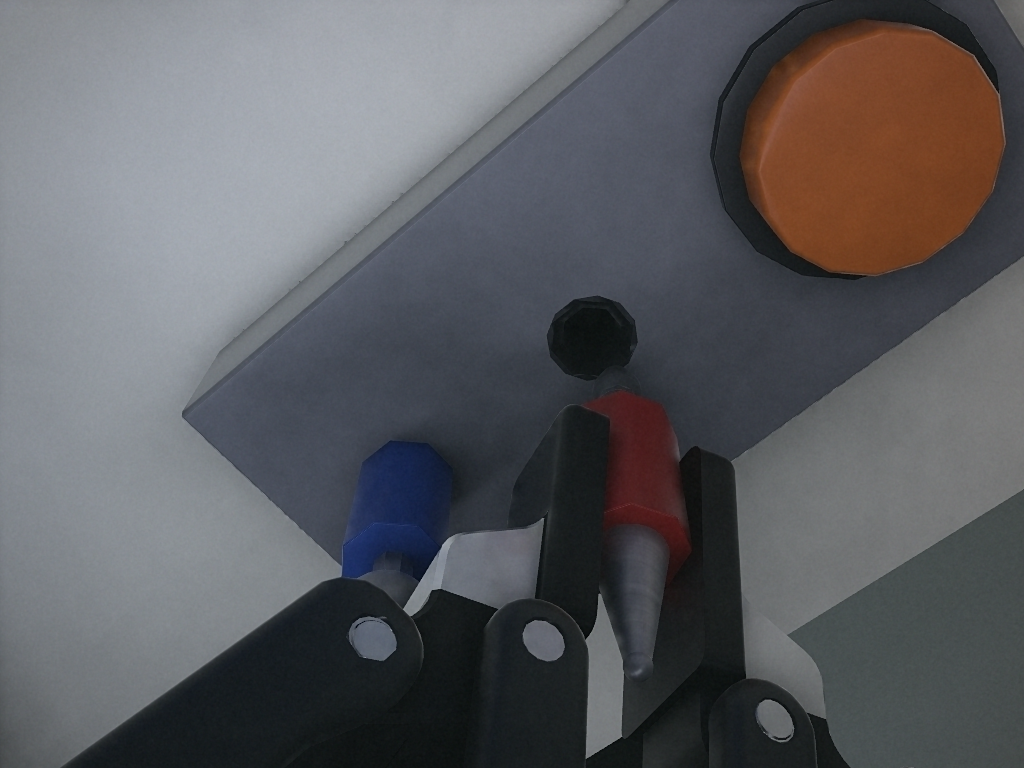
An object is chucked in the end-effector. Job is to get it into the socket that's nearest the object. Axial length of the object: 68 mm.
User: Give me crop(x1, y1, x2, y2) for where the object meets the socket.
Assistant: crop(510, 280, 740, 510)
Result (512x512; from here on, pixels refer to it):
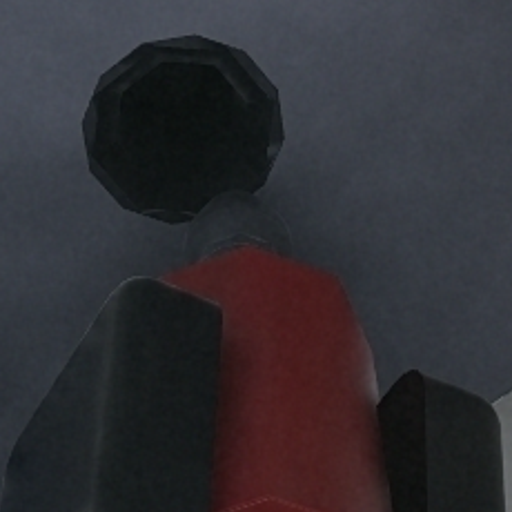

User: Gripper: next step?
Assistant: Swing the object's back end 5° to the right and 7° toward the viewer, pivoting on its leading end. Move the object 2.4 mm to the left and 6.6 mm toward the viewer. Then push it straight in.

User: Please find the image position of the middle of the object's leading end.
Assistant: (235, 216)

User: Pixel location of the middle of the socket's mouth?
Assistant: (183, 130)

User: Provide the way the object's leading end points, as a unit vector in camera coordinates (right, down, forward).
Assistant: [0.04, -0.52, 0.86]

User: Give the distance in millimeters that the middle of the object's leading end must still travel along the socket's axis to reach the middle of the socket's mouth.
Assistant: 3.1 mm

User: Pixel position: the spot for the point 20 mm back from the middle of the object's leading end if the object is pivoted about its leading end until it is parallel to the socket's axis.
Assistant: (264, 333)

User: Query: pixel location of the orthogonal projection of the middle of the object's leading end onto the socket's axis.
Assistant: (186, 145)

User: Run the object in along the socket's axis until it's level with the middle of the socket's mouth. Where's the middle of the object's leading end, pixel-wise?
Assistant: (231, 201)

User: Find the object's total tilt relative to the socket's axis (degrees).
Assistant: 8
